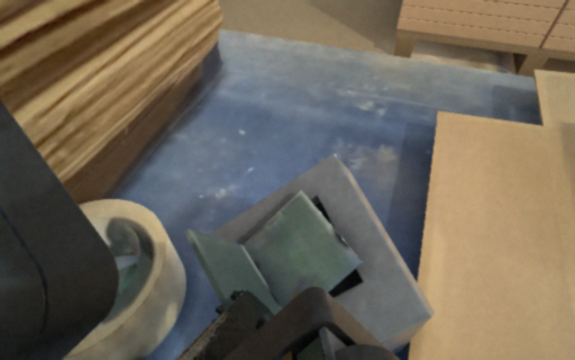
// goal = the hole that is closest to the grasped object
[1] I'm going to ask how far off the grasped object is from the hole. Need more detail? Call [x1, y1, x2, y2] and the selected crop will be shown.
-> [190, 140, 410, 360]
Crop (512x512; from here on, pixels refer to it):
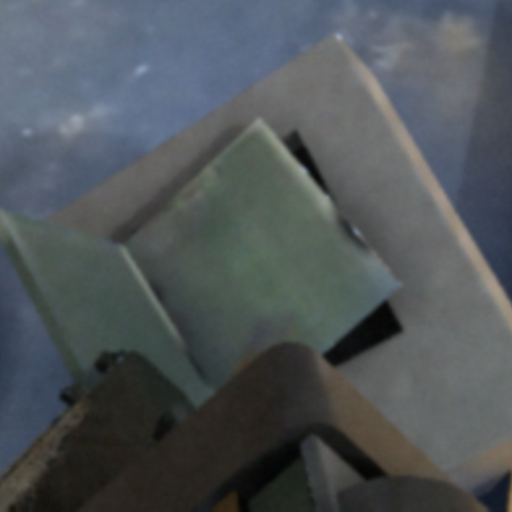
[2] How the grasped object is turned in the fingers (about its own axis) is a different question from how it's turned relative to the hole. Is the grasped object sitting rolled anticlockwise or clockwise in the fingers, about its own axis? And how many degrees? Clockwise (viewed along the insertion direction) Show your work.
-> Across its leading end, its midline runs from (173, 336) to (327, 196)
Square in the fingers, that would run from (172, 335) to (329, 198)
So it's rolled about 1° anticlockwise
Final answer: Anticlockwise, 1°
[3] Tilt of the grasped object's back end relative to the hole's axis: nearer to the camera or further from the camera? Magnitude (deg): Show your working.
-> If it were straight, the grasped object would be seen about 23° from end-on
It's seen about 25° from end-on
Its back end leans 25 - 23 = 2° further from the camera, so its leading end points nearer to the camera
Final answer: Further, 2°
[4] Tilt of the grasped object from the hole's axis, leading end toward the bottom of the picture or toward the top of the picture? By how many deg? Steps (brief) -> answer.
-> Leading end at (249, 267)
30 mm back along its center line: (177, 244)
If it were straight, that would be at (180, 253)
The difference has a component of 8.7 px toward the top of the picture
At about 6.0 px/mm, that's 8.7 / 6.0 = 1.4 mm
Its back end leans asin(1.4 / 30) = 3° that way, so its leading end points toward the bottom of the picture
Final answer: Down, 3°
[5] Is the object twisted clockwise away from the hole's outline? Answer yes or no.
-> No
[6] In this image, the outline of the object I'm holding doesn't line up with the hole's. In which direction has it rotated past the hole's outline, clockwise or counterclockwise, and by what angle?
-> Counterclockwise, 12°.
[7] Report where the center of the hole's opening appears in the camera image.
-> (256, 276)
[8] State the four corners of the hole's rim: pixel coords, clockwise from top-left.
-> (133, 230), (296, 129), (403, 330), (213, 432)
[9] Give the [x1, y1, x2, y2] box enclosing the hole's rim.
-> [133, 129, 403, 432]
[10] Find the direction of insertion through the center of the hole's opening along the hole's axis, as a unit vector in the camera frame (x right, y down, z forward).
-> [0.41, 0.27, 0.87]
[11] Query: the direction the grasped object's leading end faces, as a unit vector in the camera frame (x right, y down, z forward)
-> [0.43, 0.32, 0.84]
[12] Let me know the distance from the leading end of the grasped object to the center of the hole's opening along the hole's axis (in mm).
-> 4.5 mm
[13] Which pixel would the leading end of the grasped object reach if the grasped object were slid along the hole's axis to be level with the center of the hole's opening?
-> (257, 269)
